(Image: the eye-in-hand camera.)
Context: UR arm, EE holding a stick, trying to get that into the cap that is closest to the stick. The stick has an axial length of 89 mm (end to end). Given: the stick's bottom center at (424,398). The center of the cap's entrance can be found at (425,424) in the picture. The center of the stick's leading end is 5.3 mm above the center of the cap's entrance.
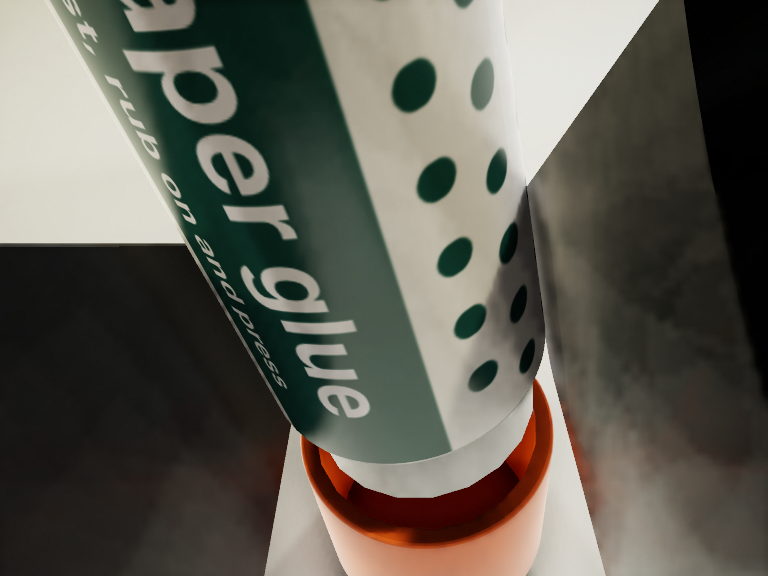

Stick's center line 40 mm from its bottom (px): (320,94)
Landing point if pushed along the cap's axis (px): (427,423)
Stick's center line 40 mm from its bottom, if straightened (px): (390,98)
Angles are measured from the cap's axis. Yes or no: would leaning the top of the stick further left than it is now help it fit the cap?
no
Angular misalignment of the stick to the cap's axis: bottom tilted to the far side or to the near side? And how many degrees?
Near side, 2.8°
